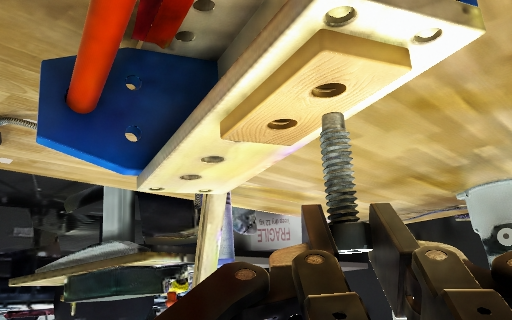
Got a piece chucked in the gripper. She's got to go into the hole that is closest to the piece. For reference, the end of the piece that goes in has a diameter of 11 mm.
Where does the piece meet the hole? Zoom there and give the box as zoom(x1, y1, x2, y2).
zoom(220, 50, 420, 250)
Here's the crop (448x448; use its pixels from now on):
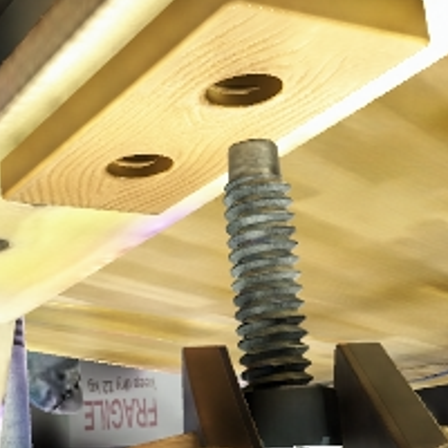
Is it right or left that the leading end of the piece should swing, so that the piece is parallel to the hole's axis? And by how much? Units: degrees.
left, 1 degree
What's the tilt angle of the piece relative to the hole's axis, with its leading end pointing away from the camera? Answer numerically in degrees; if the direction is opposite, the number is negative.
-2
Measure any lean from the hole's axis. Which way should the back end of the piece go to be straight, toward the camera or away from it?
Toward the camera, by 2°.
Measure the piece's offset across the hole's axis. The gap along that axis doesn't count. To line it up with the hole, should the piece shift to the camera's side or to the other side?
the other side
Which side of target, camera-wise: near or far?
Near.
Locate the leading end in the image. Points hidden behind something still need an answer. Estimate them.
[251, 145]
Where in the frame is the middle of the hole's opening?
[244, 92]
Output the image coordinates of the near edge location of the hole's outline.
[241, 75]
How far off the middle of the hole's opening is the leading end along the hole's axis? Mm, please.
10.9 mm
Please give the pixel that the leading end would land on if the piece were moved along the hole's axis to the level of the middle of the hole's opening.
[244, 86]
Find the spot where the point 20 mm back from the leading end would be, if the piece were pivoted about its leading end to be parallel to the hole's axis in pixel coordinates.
[266, 259]
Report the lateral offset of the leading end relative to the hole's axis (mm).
2.1 mm
